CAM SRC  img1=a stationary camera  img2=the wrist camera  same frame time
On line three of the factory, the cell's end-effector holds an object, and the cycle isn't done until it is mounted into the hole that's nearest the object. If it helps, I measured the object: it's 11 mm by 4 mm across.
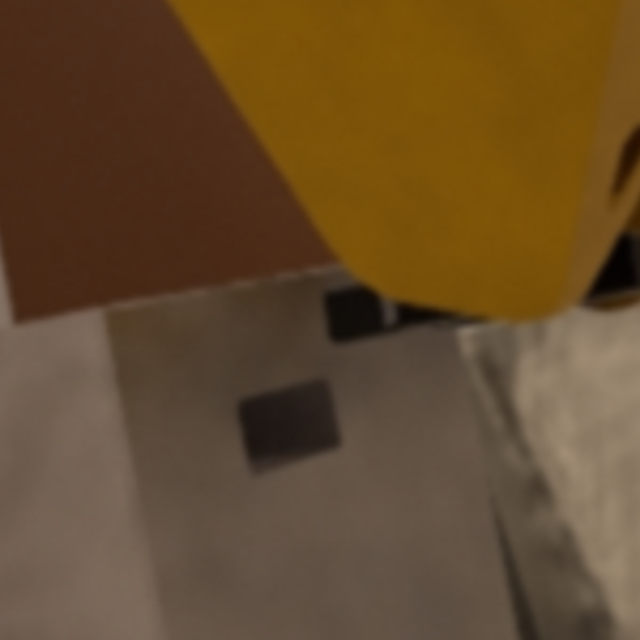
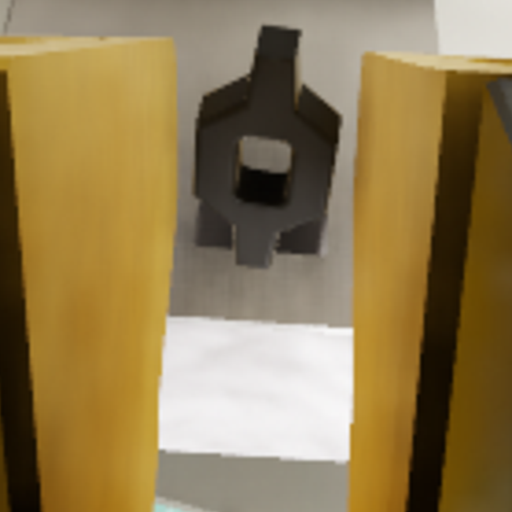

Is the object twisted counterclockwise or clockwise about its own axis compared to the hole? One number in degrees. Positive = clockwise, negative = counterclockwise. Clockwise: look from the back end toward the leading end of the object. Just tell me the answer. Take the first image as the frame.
6

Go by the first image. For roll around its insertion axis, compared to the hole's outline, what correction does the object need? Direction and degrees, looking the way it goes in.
Counterclockwise 6°

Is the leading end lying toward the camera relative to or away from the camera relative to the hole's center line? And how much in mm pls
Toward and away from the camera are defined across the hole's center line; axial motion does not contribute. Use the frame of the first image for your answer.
0.5 mm away

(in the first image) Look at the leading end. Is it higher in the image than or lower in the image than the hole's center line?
higher

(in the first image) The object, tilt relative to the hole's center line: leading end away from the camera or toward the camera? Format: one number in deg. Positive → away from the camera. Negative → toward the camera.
-1

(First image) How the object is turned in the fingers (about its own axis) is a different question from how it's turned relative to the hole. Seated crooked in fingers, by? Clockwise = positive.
+6°

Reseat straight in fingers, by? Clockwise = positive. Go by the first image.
-6°

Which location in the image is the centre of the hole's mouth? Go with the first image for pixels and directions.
[291, 424]

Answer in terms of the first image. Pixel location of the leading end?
[337, 317]

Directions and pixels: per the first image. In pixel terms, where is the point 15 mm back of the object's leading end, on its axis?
[521, 282]

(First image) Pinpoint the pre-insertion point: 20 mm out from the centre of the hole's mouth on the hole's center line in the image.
[533, 385]

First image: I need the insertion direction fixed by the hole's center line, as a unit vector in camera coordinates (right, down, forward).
[-0.86, 0.19, 0.47]

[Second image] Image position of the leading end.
[255, 252]

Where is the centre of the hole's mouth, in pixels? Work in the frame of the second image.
[261, 228]

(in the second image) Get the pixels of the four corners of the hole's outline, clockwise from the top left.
[196, 201], [327, 211], [328, 256], [193, 246]

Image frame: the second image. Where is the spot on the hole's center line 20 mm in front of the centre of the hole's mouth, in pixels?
[283, 70]

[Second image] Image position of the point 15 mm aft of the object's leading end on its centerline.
[268, 128]

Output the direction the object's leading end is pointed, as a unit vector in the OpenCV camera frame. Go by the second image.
[-0.09, 0.72, 0.69]

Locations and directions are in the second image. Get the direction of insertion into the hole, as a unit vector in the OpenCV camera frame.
[-0.10, 0.71, 0.70]

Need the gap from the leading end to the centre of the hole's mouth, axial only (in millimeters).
5.1

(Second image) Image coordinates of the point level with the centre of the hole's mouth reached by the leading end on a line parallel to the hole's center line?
[250, 288]

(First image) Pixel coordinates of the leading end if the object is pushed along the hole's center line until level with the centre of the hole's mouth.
[278, 328]
